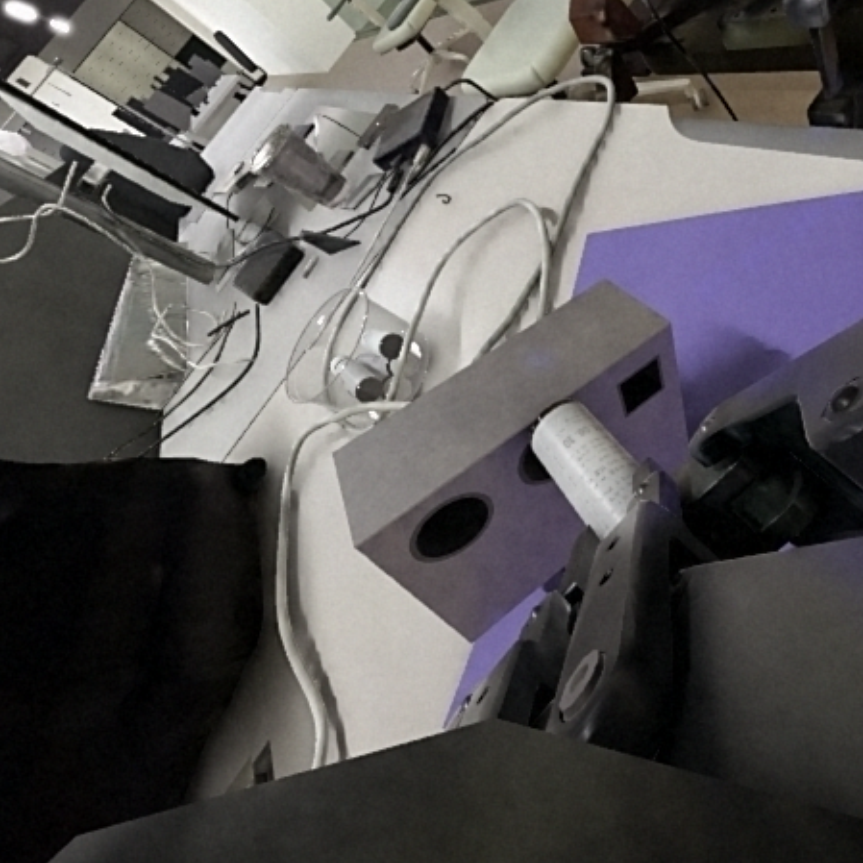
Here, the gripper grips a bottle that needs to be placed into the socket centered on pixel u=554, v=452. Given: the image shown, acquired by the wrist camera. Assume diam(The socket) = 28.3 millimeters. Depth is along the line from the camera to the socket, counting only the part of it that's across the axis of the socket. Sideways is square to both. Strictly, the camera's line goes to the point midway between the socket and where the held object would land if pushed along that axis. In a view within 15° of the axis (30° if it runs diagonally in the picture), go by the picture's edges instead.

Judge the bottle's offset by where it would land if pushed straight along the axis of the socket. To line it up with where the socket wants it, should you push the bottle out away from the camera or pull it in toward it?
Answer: Push out

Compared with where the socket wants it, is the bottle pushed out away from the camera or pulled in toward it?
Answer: Pulled in
